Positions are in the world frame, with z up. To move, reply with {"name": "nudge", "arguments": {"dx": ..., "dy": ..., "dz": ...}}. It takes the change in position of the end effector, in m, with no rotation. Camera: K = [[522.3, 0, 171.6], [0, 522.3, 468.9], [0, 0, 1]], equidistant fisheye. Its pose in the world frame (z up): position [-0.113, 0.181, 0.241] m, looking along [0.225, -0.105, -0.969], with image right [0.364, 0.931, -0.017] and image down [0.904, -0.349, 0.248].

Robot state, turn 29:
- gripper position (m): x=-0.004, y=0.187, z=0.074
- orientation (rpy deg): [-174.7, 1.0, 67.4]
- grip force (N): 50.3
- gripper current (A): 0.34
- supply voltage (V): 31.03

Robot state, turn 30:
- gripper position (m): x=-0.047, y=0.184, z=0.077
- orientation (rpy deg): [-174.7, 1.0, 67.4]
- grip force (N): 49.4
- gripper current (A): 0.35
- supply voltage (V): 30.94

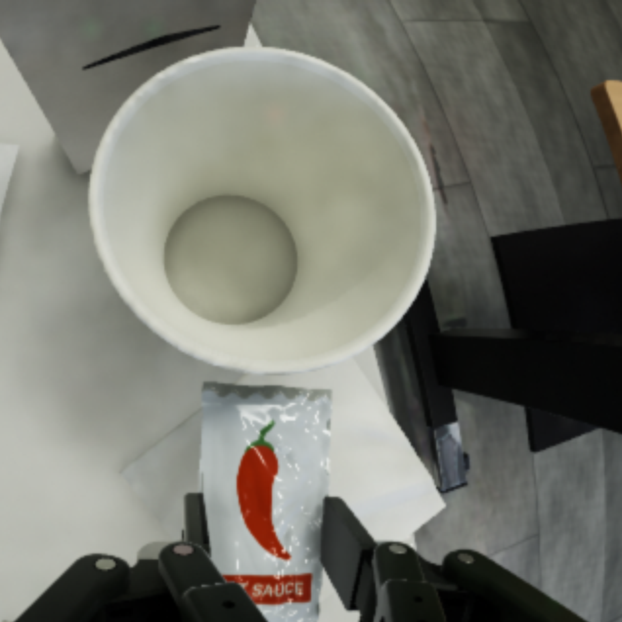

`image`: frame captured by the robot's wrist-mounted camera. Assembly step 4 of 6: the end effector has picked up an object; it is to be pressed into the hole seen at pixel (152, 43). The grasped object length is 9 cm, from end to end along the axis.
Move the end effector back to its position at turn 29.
{"name": "nudge", "arguments": {"dx": 0.043, "dy": 0.003, "dz": -0.003}}
